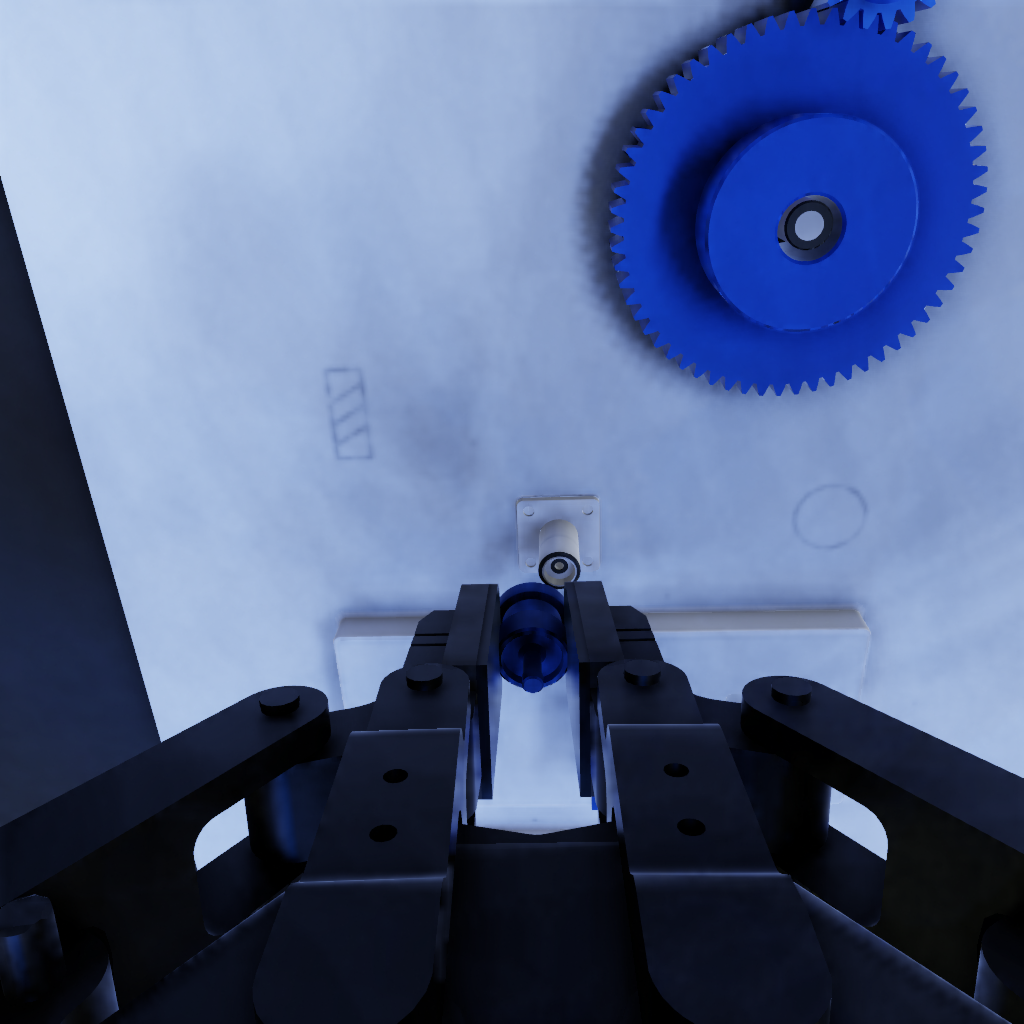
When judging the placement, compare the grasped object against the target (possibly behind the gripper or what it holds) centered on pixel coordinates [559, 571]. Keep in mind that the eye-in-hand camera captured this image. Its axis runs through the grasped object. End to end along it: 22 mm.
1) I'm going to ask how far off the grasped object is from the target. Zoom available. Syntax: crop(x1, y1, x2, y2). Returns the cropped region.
crop(420, 480, 630, 690)
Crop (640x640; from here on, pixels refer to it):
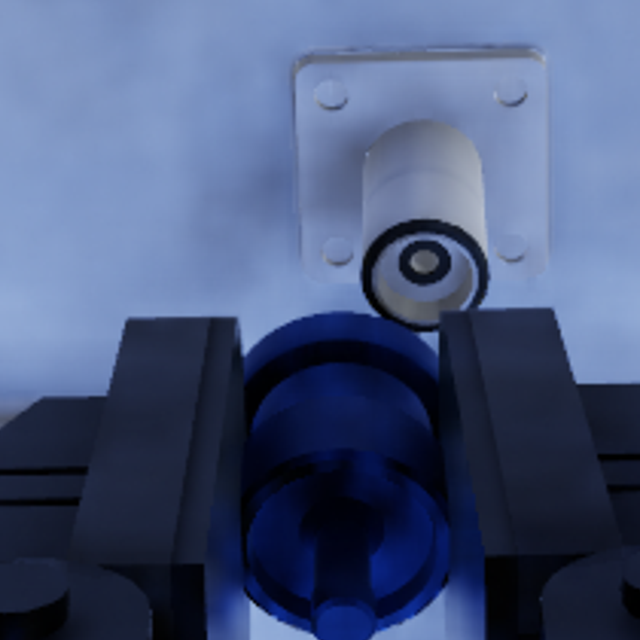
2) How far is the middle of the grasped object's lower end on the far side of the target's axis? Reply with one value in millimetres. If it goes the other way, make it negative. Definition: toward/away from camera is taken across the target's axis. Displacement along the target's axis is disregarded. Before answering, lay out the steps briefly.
Leading end at (341, 404), target at (425, 279)
Gap along the axis ≈ 5.5 mm
Pushed straight on, it lands at (342, 359)
Its miss has a component of 81.2 px farther from the camera
Scale that way ≈ 13.16 px/mm
Offset = 81.2 / 13.16 = 6.2 mm
Answer: 6.2
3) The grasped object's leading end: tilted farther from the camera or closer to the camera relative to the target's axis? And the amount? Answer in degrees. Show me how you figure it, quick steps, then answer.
Leading end at (341, 404)
20 mm back along its center line: (342, 599)
If it were straight, that would be at (335, 593)
The difference has a component of 5.8 px farther from the camera
At about 14.25 px/mm, that's 5.8 / 14.25 = 0.4 mm
Its tail end leans asin(0.4 / 20) = 1° that way, so its leading end points closer to the camera
Answer: 1° closer
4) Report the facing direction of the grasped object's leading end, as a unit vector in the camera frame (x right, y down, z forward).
[0.02, -0.45, 0.89]
